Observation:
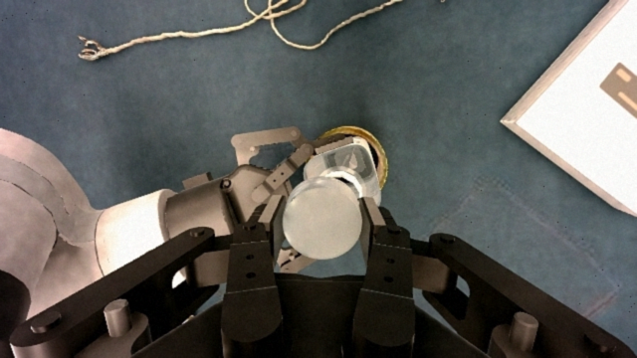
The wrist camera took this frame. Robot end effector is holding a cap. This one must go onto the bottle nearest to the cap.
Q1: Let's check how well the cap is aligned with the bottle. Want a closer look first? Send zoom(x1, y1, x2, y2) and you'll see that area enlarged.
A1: zoom(290, 120, 430, 260)
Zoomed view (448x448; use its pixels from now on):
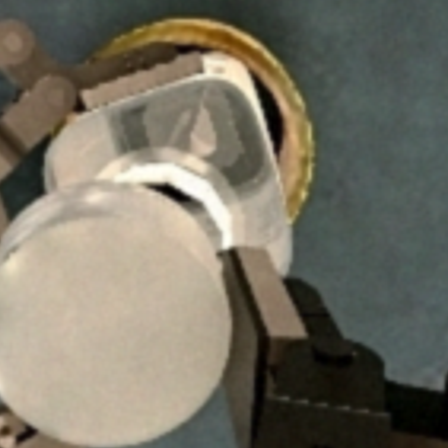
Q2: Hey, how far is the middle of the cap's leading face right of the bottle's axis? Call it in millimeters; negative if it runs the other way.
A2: -5.8
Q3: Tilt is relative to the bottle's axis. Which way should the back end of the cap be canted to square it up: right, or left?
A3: It should be canted left.
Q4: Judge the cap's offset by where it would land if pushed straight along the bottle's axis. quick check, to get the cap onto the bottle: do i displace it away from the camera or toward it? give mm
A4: away from the camera, 2.6 mm
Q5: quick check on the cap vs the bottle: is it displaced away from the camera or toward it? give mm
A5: toward the camera, 2.6 mm
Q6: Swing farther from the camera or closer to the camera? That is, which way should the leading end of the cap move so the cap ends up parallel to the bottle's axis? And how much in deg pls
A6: Farther, 2 degrees
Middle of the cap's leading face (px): (104, 292)
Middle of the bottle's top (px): (151, 254)
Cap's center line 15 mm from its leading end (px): (103, 329)
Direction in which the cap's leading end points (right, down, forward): [0.03, -0.28, 0.96]
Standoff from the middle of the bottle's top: 41.0 mm
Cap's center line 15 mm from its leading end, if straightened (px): (92, 321)
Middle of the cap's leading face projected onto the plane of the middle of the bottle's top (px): (130, 233)
